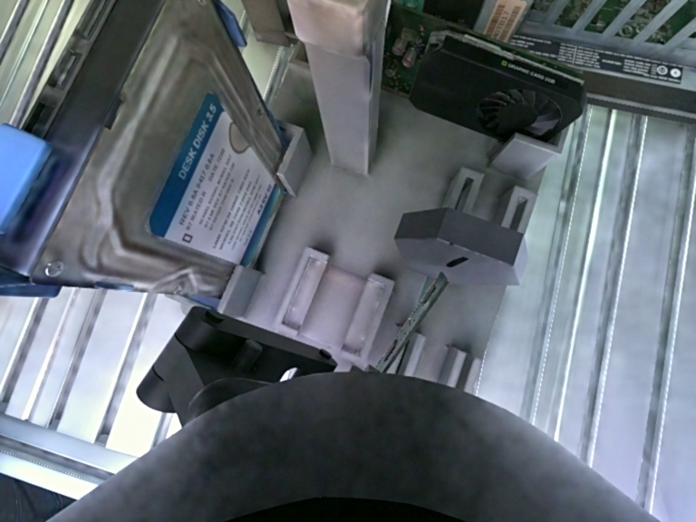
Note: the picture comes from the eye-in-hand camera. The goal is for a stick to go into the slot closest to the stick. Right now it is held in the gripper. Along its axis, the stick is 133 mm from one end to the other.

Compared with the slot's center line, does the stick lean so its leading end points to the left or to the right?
right
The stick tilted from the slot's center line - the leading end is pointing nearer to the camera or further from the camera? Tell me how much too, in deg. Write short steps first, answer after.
If it were straight, the stick would be seen about 80° from end-on
It's seen about 94° from end-on
Its back end leans 94 - 80 = 14° further from the camera, so its leading end points nearer to the camera
Final answer: 14 degrees nearer
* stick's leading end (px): (444, 275)
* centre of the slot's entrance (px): (455, 262)
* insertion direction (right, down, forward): [0.36, -0.92, 0.12]
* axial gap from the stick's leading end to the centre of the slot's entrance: 8.0 mm
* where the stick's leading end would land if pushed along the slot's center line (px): (450, 260)
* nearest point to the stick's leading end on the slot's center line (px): (449, 277)
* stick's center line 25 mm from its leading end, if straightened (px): (427, 324)
